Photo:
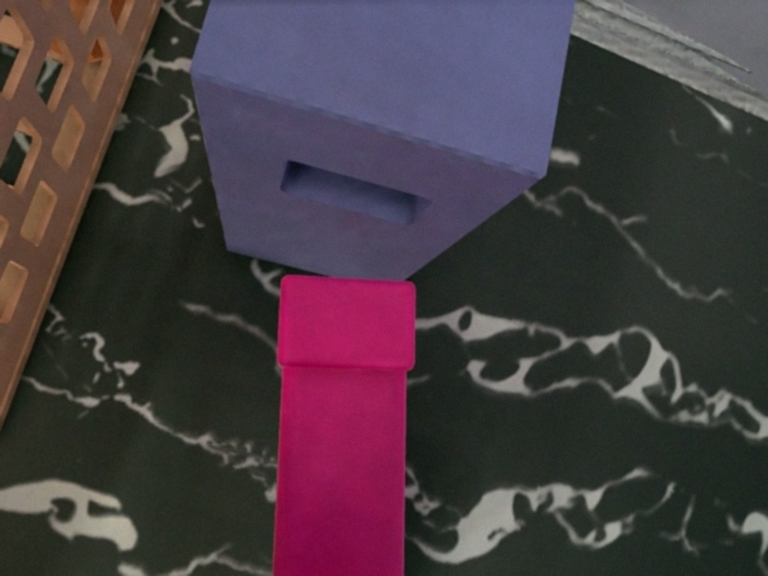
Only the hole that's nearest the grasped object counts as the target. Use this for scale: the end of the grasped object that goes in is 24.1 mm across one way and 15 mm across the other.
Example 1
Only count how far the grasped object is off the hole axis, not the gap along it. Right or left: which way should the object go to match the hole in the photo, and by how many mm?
Left, 2.6 mm
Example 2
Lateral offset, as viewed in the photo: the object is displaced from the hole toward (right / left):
Right
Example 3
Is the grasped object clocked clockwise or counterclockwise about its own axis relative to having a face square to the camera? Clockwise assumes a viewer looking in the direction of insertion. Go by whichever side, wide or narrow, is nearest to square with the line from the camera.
clockwise
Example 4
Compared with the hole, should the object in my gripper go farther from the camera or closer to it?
It should go closer to the camera.
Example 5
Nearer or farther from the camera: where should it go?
nearer
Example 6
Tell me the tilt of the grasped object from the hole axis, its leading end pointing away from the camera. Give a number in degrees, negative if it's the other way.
0
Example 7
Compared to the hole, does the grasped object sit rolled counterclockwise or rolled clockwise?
counterclockwise
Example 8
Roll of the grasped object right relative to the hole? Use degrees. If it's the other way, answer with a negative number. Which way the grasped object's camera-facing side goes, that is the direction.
-2
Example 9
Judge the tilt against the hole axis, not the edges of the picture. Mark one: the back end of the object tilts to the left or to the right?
right
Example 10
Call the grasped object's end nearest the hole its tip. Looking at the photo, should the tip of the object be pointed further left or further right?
It should be pointed further right.
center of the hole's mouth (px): [352, 195]
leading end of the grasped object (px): [346, 284]
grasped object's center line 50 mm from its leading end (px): [335, 568]
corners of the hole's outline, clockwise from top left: [283, 158], [434, 200], [409, 226], [279, 191]
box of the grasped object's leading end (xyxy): [281, 272, 417, 294]
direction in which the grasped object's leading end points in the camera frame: [0.02, -0.98, 0.18]
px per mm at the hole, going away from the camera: 1.8
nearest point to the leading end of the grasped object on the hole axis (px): [332, 278]
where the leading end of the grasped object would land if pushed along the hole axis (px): [365, 202]
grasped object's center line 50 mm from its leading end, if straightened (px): [281, 563]
